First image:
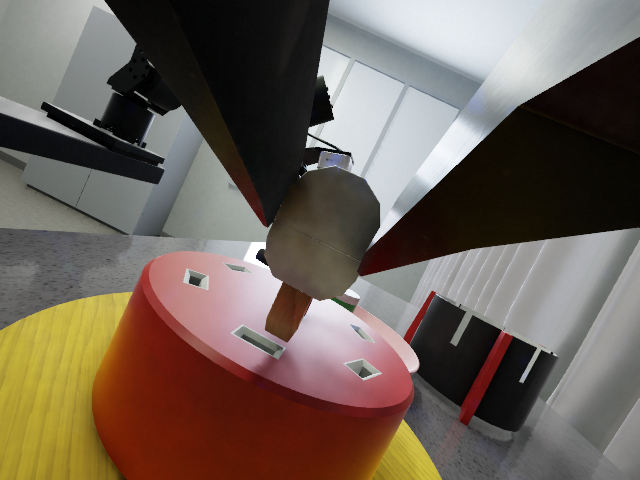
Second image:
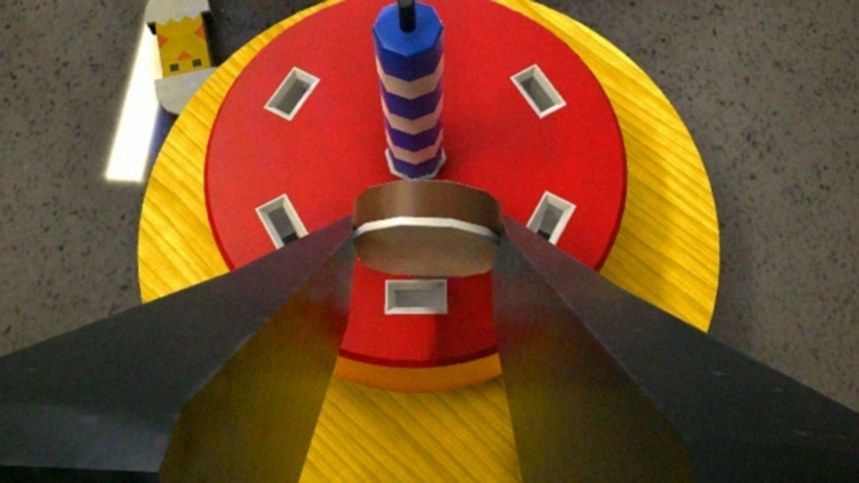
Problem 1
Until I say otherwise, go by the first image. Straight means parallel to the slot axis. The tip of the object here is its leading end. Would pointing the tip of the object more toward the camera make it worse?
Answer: No
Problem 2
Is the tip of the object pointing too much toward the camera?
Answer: No
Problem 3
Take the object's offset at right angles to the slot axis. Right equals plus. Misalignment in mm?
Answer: 3.6 mm
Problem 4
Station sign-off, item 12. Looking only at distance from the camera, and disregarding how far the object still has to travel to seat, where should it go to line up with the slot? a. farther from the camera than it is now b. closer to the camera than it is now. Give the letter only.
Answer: b
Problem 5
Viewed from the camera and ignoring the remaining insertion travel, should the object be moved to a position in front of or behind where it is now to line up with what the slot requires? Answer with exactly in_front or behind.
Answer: in_front
